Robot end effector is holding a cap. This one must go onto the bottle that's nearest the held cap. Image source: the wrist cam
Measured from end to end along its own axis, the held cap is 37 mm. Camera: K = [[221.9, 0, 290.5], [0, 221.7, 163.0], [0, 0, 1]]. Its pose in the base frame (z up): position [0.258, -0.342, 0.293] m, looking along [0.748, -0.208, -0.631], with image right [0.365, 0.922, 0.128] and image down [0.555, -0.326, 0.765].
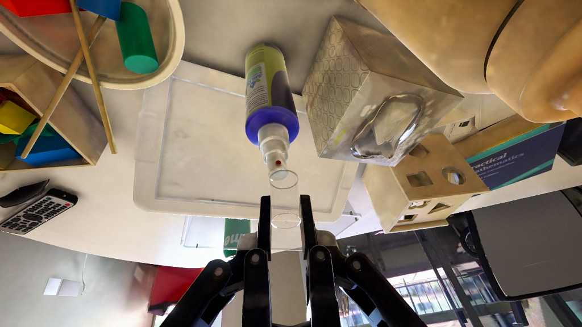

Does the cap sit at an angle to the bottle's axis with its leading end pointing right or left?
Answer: Right
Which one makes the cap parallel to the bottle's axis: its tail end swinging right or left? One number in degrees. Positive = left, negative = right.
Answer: -3
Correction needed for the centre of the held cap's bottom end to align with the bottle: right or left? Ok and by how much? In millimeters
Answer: Left, 3.8 mm
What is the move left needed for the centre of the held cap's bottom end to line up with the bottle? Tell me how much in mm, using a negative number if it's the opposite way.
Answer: +3.8
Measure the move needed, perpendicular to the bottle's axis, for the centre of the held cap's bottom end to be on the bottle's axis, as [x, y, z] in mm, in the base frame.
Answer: [-1.8, -3.4, 0.0]
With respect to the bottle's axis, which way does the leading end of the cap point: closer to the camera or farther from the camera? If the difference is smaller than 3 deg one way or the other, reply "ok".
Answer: Farther
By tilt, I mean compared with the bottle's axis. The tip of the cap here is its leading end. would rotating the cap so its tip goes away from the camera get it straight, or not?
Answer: no
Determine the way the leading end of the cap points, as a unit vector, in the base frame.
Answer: [0.11, 0.02, -0.99]
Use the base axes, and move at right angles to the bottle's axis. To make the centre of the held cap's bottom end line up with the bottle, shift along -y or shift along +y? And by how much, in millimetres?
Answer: -y, 3.4 mm
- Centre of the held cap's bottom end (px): (283, 179)
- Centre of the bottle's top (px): (278, 175)
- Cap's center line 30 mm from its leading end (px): (285, 212)
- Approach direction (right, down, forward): [-0.13, -0.77, 0.63]
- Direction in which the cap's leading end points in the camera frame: [-0.07, -0.71, 0.71]
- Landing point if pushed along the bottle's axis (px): (283, 175)
